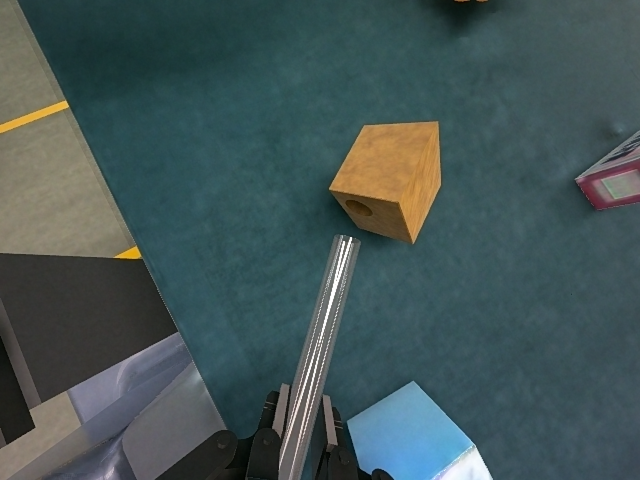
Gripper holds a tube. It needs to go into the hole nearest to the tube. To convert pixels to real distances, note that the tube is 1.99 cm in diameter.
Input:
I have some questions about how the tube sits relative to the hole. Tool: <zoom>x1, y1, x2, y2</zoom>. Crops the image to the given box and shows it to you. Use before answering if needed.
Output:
<zoom>280, 180, 480, 380</zoom>
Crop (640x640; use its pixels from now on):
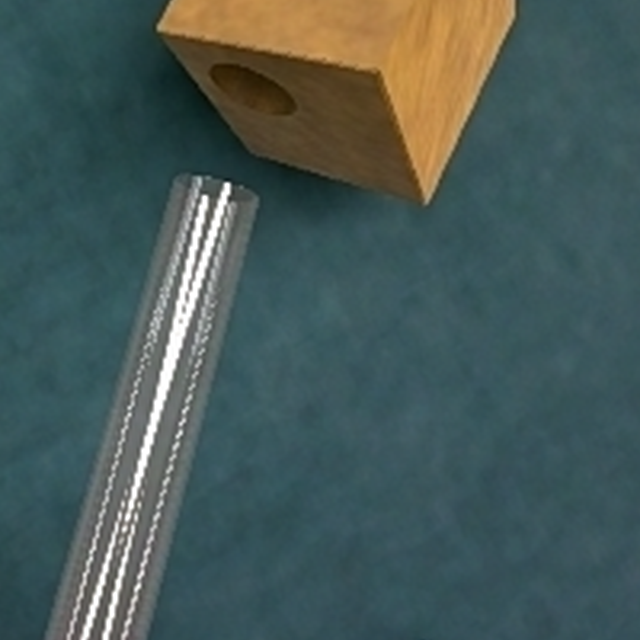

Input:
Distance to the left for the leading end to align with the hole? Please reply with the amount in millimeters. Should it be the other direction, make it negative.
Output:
3.3

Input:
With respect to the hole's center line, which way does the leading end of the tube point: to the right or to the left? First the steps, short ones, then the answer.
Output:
Leading end at [216, 189]
50 mm back along its center line: [157, 407]
If it were straight, that would be at [113, 388]
The difference has a component of 48.3 px to the right
At about 4.67 px/mm, that's 48.3 / 4.67 = 10.3 mm
Its back end leans asin(10.3 / 50) = 12° that way, so its leading end points to the left
Answer: Left

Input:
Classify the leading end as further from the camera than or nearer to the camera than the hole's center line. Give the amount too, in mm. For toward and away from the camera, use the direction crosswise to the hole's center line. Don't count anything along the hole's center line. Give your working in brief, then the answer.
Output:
Leading end at [216, 189], hole at [251, 90]
Gap along the axis ≈ 27.0 mm
Pushed straight in, it lands at [268, 89]
Its miss has a component of 8.3 px nearer to the camera
Scale that way ≈ 1.57 px/mm
Offset = 8.3 / 1.57 = 5.3 mm
Answer: Nearer, 5.3 mm
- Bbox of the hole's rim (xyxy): [208, 63, 296, 116]
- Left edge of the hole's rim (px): [209, 69]
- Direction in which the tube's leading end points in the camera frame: [0.28, -0.94, 0.18]
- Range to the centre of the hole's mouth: 16.5 cm
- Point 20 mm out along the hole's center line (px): [214, 161]
